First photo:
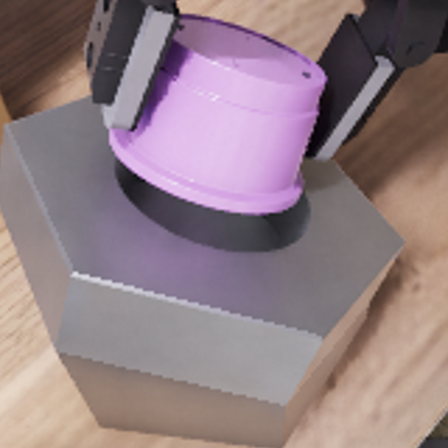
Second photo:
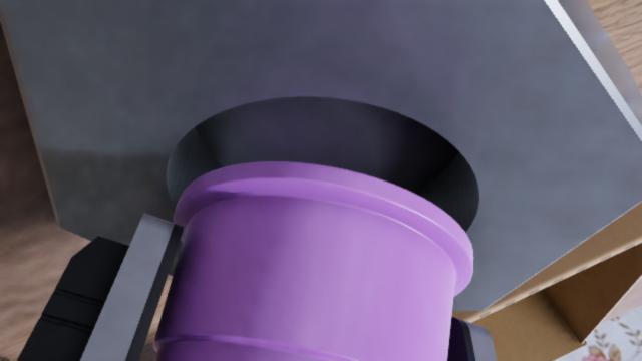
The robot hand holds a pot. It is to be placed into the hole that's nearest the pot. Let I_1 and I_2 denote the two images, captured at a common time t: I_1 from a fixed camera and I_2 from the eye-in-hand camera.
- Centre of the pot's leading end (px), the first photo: (207, 160)
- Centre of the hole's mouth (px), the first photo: (215, 184)
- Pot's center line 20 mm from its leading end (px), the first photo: (228, 96)
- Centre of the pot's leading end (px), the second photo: (322, 244)
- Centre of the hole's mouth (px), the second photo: (320, 208)
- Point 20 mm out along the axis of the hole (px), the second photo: (311, 304)
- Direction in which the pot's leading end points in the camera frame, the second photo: [0.18, -0.84, 0.52]
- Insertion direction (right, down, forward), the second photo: [0.08, -0.80, 0.60]
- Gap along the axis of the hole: 5.0 mm
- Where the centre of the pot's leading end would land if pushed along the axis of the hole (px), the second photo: (323, 223)
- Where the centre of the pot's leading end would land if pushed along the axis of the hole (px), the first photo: (202, 174)
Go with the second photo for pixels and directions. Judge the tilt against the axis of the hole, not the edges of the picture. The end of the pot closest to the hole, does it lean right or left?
It leans right.
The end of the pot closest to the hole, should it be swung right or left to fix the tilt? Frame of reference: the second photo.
It should be swung left.
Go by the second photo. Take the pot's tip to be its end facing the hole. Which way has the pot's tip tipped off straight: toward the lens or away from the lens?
Toward the lens, by 5°.
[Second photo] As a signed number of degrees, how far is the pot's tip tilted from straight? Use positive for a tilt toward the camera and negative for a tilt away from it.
+5°
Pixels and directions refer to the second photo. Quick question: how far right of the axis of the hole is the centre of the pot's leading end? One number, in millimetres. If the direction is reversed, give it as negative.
0.9
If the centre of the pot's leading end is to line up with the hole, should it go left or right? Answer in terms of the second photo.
Left
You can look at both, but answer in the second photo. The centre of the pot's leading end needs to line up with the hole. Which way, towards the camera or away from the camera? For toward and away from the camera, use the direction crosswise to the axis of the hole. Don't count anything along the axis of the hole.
Towards
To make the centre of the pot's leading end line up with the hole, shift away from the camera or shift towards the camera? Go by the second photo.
Towards
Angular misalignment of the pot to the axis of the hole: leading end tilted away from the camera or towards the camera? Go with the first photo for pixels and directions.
Towards
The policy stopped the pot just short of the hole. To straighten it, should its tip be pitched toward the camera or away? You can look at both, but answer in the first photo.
Its tip should be pitched away from the camera.
